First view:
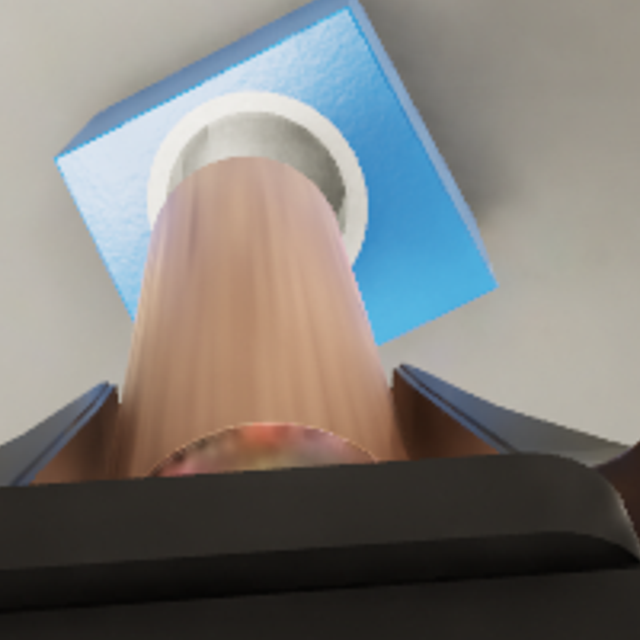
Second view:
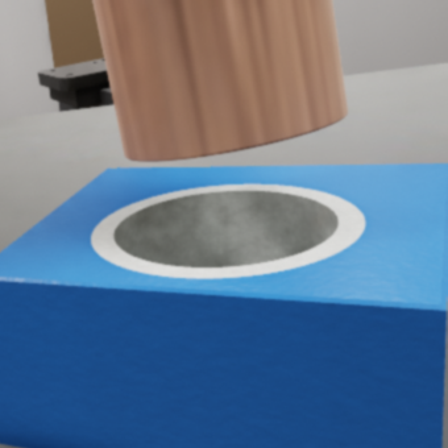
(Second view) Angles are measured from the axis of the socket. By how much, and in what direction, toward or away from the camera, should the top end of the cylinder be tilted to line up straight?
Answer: 5.5° toward the camera

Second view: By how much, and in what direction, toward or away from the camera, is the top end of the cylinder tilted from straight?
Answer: 5.5° away from the camera

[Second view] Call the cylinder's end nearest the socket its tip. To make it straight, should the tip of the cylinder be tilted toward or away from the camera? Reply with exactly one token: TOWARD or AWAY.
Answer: AWAY

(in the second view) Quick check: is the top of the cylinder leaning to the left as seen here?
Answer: Yes.

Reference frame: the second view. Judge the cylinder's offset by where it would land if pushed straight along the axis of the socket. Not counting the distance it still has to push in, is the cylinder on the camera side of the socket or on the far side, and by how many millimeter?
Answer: On the far side, 3 mm.

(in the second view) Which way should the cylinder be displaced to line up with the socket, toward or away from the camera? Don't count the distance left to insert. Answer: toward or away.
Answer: toward

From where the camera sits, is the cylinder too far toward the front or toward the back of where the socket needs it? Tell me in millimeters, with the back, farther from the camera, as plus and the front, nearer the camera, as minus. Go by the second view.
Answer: +3 mm

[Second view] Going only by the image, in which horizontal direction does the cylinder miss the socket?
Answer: Rightward

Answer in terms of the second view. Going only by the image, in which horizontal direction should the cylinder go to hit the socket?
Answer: Leftward

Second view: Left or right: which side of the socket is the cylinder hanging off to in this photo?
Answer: right
